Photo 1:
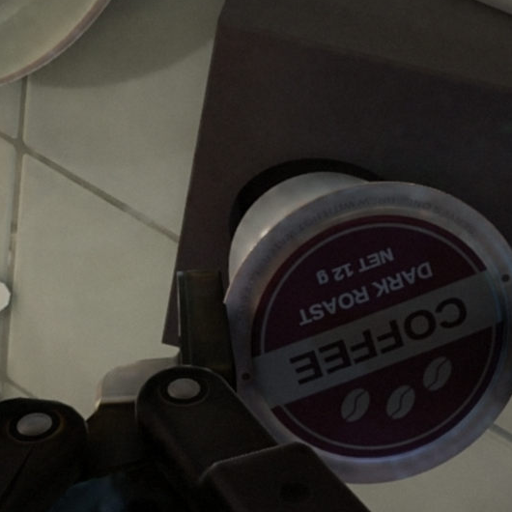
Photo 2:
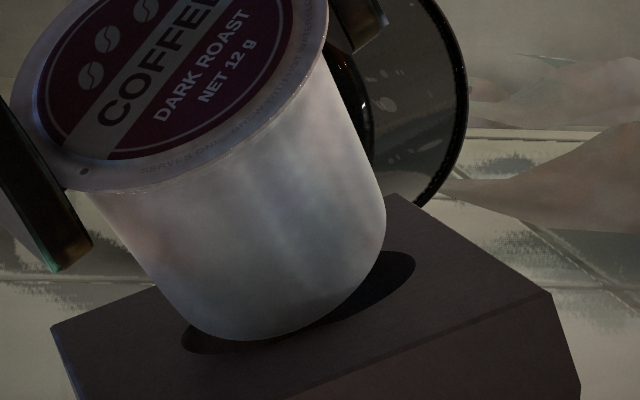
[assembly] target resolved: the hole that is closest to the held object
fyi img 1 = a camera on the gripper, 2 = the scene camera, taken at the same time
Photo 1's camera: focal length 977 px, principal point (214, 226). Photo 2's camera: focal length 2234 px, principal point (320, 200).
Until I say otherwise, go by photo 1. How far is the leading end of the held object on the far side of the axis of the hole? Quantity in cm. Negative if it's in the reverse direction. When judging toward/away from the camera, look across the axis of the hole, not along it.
-0.1
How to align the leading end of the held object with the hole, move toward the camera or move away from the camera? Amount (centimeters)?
Away, 0.1 cm
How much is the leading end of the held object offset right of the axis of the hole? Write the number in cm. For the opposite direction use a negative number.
0.0
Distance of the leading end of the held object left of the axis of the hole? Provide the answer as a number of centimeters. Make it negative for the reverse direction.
0.0
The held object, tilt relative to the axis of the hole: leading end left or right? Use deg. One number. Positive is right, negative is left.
-14.1
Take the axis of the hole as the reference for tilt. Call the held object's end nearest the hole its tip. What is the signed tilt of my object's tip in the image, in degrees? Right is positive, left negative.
-14.1°
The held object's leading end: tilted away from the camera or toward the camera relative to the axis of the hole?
Away
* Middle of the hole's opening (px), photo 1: (321, 235)
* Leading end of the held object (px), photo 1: (319, 260)
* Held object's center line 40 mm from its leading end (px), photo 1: (368, 327)
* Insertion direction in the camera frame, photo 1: [0.19, -0.63, 0.75]
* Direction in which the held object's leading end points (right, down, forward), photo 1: [-0.10, -0.24, 0.97]
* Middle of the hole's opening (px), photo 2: (297, 301)
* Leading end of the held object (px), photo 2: (279, 251)
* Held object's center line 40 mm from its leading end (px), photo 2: (179, 81)
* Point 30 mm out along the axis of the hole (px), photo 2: (236, 128)
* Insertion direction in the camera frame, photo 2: [0.32, 0.92, 0.22]
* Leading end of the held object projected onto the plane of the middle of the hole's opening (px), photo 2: (297, 302)
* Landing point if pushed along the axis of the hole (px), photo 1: (323, 232)
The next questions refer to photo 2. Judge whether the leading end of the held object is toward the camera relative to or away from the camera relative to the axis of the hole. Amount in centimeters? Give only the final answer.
Toward, 0.1 cm
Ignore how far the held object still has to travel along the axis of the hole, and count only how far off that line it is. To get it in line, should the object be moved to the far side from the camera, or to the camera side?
To the far side from the camera, 1 mm.
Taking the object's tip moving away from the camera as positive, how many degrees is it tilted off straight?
30.0°
